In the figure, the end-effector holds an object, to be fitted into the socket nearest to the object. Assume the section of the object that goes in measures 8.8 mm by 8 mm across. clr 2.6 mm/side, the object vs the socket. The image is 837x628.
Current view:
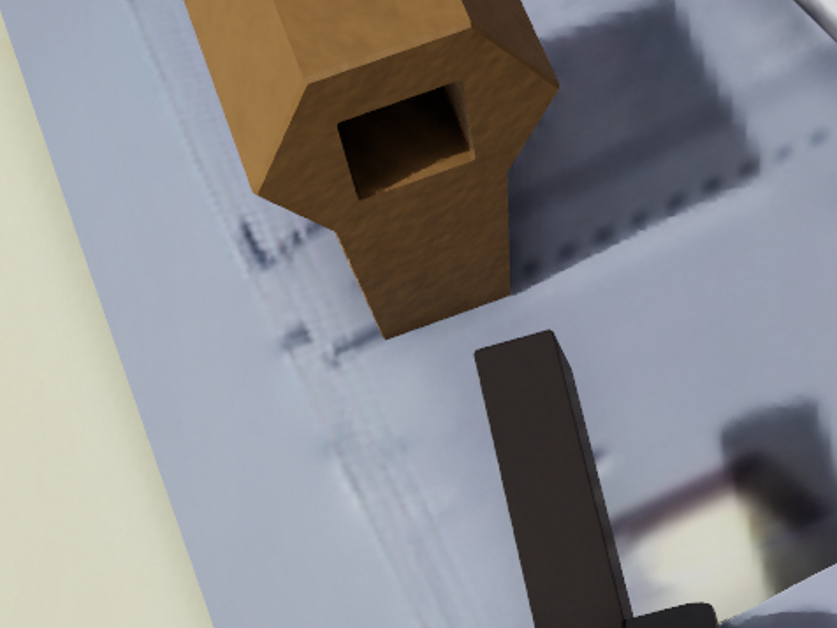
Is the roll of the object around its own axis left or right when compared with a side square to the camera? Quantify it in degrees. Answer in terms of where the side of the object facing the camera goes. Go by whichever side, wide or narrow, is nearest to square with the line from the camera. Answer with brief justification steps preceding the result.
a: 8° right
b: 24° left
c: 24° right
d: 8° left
Across its leading end, its midline runs from [483, 369] to [562, 346]
Square to the camera, that would run from [482, 366] to [563, 348]
So it's rolled about 8° left
So: d
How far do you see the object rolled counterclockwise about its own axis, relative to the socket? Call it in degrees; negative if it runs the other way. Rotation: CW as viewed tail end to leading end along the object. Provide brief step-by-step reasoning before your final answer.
Across its leading end, its midline runs from [483, 369] to [562, 346]
Matched to the socket, that would run from [482, 366] to [563, 349]
So it's rolled about 10° counterclockwise
So: 10
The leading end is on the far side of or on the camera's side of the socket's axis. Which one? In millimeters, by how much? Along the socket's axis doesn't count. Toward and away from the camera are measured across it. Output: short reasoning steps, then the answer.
Leading end at [522, 357], socket at [408, 142]
Gap along the axis ≈ 28.7 mm
Pushed straight in, it lands at [424, 121]
Its miss has a component of 12.7 px towards the camera
Scale that way ≈ 5.79 px/mm
Offset = 12.7 / 5.79 = 2.2 mm
So: Camera's side, 2.2 mm
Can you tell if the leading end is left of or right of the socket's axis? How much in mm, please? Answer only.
Right, 2.3 mm
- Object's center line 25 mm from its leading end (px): [576, 604]
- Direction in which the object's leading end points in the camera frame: [-0.19, -0.90, 0.39]
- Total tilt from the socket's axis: 9°
